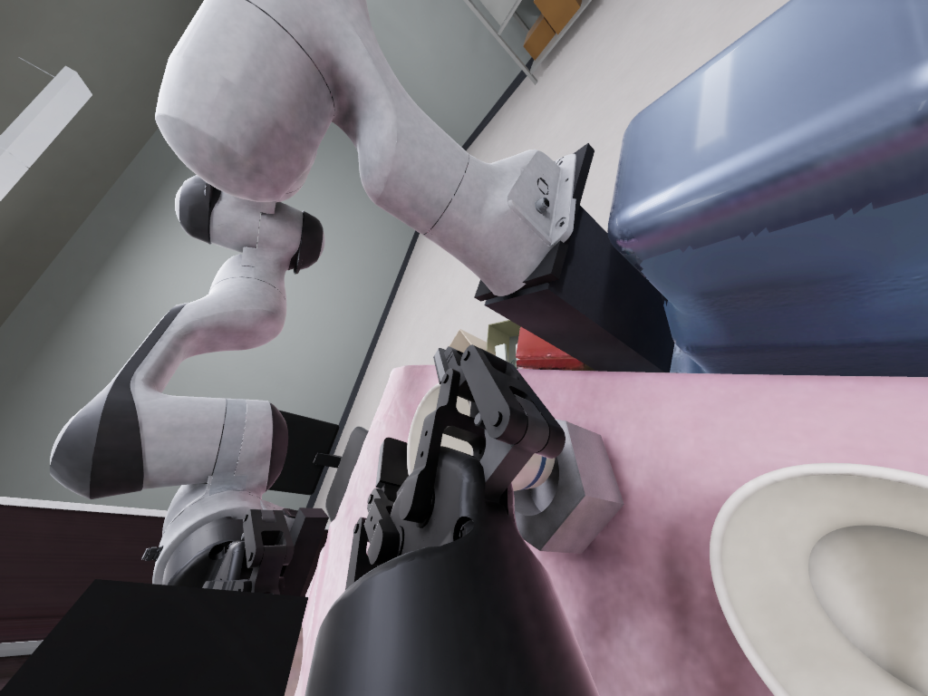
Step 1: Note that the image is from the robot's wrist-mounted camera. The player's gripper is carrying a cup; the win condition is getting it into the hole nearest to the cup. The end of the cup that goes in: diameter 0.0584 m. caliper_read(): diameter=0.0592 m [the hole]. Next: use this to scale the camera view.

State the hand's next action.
Tilt the cup's tail end 5.8 degrees toward the top of the picture and 4.3 degrees to the far side, pivoting on its leading end. Shift the cup 14 mm toward the bottom of the picture and 2 mm to the far side. Then guide it straight in.
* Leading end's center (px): [526, 451]
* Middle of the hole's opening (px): [527, 471]
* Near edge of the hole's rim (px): [558, 481]
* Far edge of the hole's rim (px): [502, 463]
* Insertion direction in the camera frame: [0.80, 0.38, 0.47]
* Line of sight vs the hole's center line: 43.3 degrees
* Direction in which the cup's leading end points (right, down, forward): [0.78, 0.29, 0.56]
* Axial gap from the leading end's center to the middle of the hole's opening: 7 mm
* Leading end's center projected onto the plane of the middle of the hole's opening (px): [532, 452]
